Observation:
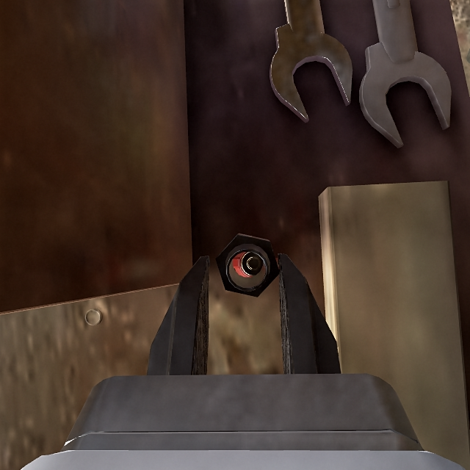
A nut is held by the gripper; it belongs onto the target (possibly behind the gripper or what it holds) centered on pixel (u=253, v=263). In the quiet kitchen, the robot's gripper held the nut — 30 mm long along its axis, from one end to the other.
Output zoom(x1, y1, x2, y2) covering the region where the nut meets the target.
zoom(190, 200, 290, 300)
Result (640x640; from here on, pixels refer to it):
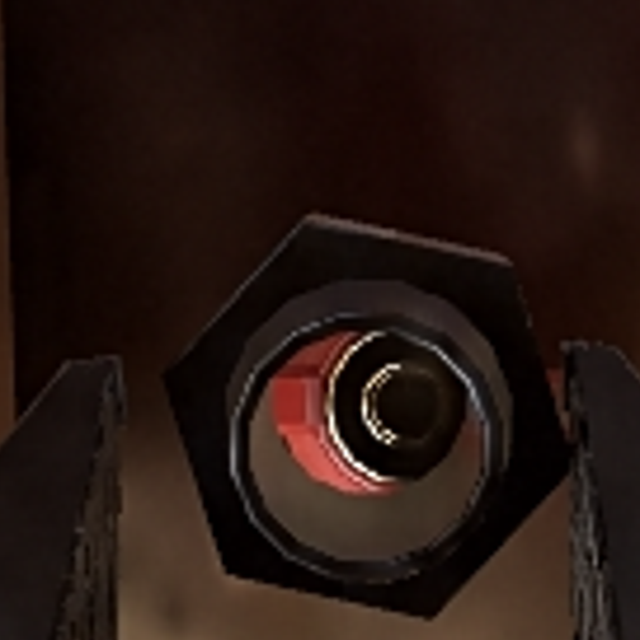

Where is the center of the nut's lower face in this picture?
[369, 395]

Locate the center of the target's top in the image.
[405, 405]

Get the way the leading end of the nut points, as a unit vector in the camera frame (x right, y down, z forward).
[0.04, -0.03, 1.00]

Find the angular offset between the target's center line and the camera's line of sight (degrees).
1 degree

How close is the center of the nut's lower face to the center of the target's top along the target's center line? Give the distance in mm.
Can't tell exactly from nearly end-on: about 0 to 13 mm. A side view would help.

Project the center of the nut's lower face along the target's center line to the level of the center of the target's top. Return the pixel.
[370, 395]

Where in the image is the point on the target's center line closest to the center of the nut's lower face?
[405, 405]

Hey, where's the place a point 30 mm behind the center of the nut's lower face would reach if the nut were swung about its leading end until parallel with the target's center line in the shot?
[358, 397]

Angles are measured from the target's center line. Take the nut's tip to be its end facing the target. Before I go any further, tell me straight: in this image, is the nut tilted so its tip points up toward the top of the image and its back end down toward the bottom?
Yes

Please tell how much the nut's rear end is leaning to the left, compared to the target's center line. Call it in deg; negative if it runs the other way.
-1
